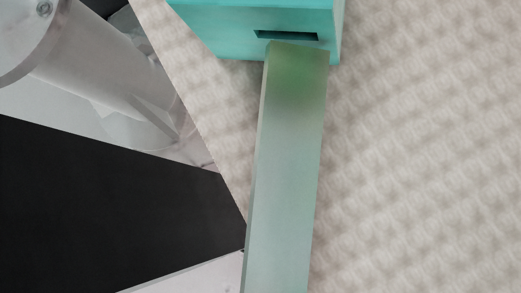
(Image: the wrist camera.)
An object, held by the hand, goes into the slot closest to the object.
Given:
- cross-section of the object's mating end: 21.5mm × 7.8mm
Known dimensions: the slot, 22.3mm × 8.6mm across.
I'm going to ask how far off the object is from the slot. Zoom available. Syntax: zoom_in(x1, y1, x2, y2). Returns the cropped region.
zoom_in(160, 0, 420, 260)
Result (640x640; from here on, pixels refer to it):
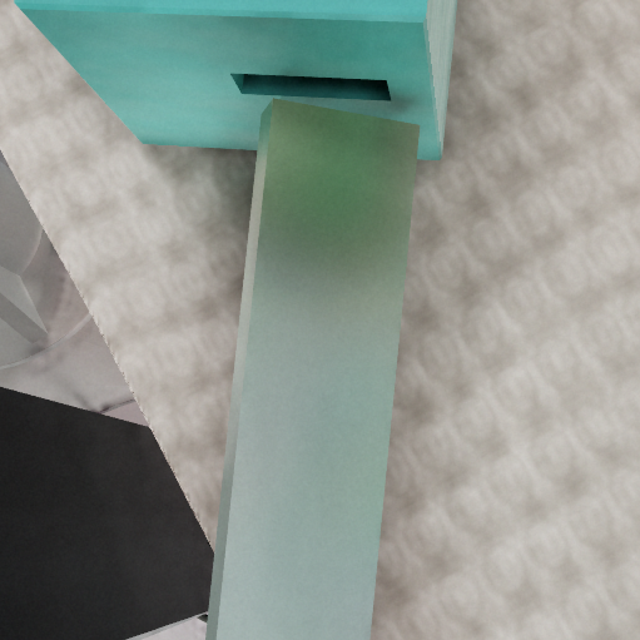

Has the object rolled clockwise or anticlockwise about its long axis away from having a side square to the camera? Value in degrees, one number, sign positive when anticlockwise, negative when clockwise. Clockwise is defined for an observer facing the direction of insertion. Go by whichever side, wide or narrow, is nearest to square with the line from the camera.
-14

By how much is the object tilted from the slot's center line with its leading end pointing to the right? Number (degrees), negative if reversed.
0

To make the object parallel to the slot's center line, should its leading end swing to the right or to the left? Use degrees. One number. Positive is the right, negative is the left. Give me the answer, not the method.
0

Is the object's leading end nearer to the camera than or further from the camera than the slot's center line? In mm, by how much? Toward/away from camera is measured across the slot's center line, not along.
Nearer, 0.2 mm

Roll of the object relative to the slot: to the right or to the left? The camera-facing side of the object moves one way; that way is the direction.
Right

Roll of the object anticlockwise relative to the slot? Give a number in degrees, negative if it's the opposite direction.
-23

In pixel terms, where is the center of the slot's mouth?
(311, 87)

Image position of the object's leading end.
(340, 118)

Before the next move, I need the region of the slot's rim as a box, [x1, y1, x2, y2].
[229, 73, 391, 101]

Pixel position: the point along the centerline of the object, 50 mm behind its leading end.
(304, 468)

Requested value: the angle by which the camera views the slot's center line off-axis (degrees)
71°

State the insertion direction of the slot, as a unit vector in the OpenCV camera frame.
[0.11, -0.99, 0.11]

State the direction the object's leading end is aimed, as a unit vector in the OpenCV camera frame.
[0.11, -0.99, 0.10]

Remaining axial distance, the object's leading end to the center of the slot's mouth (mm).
4.2 mm

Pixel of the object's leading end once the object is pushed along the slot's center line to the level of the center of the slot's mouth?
(343, 89)
